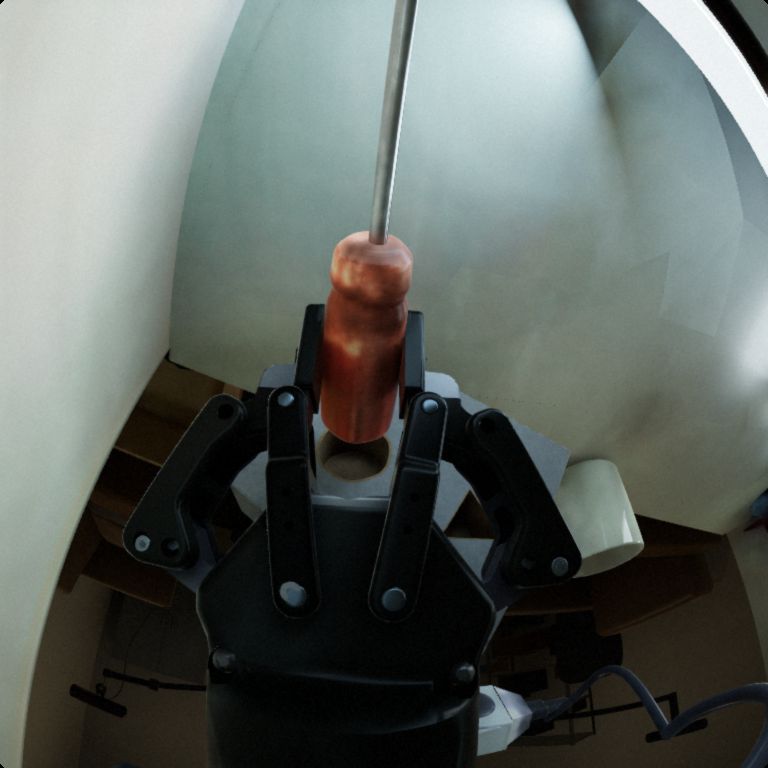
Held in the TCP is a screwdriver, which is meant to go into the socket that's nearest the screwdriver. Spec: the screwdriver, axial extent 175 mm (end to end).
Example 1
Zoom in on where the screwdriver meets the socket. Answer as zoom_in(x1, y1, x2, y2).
zoom_in(90, 180, 510, 600)
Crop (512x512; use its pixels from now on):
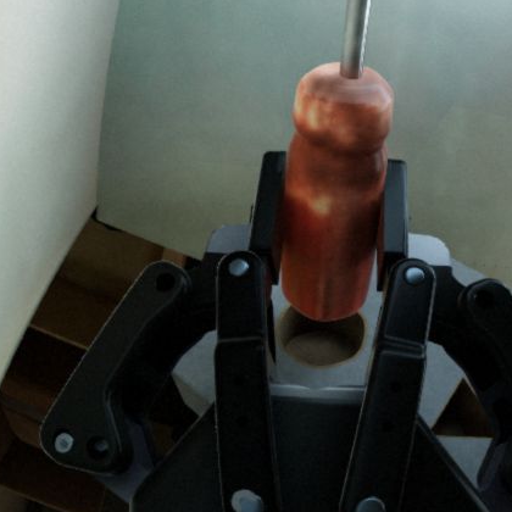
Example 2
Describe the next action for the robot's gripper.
It's lined up and straight, so guide it straight in.
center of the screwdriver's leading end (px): (325, 291)
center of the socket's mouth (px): (322, 329)
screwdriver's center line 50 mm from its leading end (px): (335, 187)
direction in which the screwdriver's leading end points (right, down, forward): [-0.11, 0.70, 0.70]
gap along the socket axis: 24.2 mm
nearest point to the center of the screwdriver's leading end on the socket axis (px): (324, 292)
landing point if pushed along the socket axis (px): (322, 328)
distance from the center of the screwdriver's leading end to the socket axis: 0.4 mm
